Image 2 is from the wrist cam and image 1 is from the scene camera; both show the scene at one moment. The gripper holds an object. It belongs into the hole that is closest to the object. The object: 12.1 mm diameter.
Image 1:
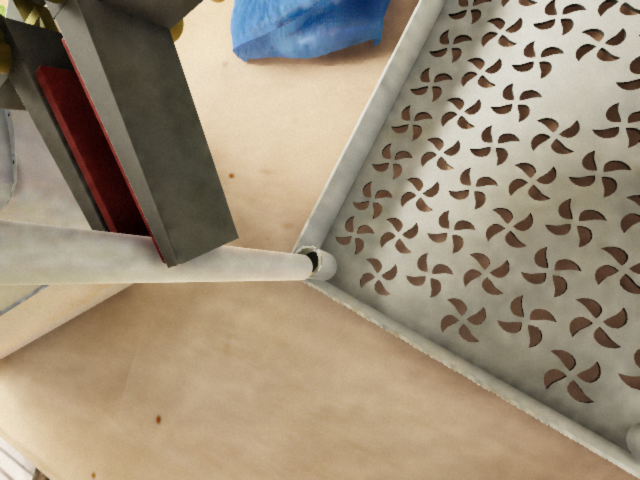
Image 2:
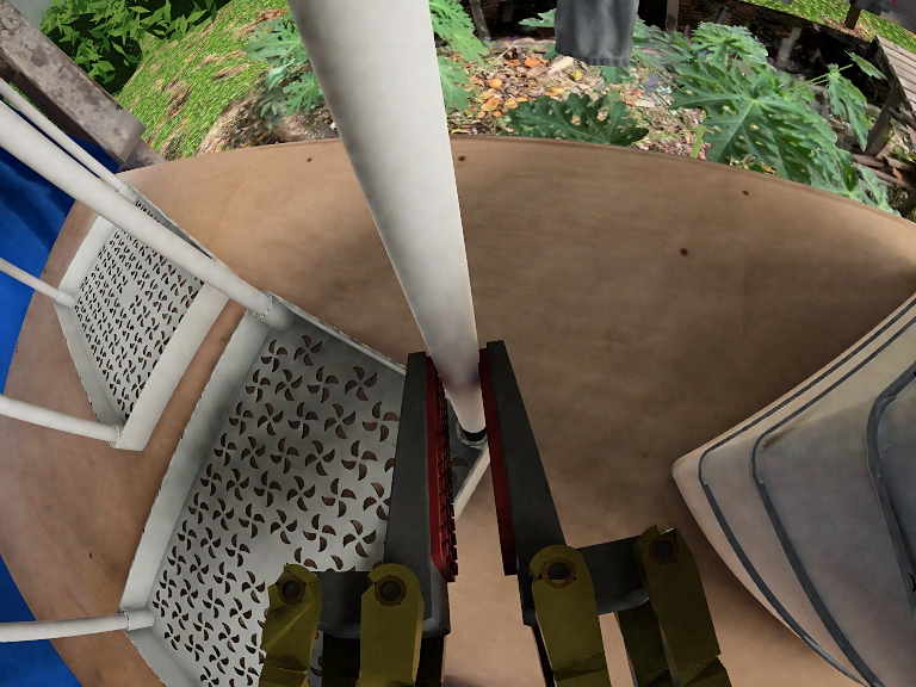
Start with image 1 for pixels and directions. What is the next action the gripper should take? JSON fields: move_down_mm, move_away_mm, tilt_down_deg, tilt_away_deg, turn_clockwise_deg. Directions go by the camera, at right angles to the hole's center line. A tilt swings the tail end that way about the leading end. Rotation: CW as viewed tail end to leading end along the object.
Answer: {"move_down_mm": -3.5, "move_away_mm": 0.2, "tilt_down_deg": -7, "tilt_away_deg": -7, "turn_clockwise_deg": 0}
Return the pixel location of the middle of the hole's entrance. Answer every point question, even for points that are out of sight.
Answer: (306, 261)
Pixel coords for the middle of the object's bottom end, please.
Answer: (302, 267)
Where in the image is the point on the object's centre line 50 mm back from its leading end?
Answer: (221, 263)
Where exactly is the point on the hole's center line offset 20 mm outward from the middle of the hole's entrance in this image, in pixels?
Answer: (288, 255)
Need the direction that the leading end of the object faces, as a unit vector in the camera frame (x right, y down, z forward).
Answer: [0.49, 0.11, 0.86]
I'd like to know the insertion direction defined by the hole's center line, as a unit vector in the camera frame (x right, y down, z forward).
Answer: [0.35, 0.19, 0.92]
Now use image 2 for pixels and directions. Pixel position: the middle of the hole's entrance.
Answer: (473, 427)
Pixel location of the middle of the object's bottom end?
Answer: (473, 419)
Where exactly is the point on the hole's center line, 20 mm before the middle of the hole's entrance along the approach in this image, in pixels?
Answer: (462, 421)
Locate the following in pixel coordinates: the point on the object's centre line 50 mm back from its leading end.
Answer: (464, 386)
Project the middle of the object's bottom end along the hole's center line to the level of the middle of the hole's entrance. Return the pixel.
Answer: (475, 420)
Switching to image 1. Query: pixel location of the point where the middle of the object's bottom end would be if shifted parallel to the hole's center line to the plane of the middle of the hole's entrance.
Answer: (304, 268)
